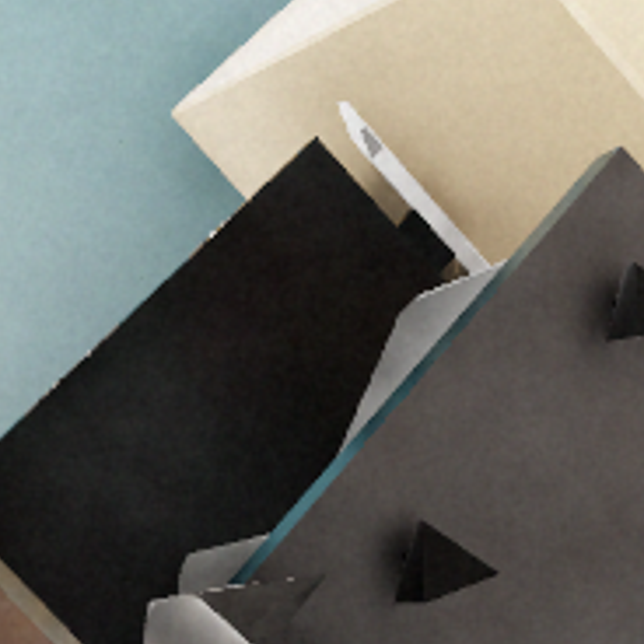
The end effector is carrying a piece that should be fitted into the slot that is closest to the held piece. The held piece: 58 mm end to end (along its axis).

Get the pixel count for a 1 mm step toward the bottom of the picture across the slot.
10.7
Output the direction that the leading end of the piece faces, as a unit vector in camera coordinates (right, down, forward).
[0.70, -0.67, 0.25]
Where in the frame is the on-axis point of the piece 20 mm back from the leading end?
x=284, y=380
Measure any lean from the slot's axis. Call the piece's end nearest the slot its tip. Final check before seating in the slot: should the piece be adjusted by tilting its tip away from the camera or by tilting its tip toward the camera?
It should be adjusted by tilting its tip 4° toward the camera.
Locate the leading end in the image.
x=432, y=232
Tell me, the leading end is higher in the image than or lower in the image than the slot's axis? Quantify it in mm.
3.3 mm higher
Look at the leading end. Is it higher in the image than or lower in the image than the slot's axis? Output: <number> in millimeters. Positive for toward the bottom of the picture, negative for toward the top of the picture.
-3.3
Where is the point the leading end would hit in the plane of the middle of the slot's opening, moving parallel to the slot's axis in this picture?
x=442, y=223
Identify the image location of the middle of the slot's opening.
x=463, y=251
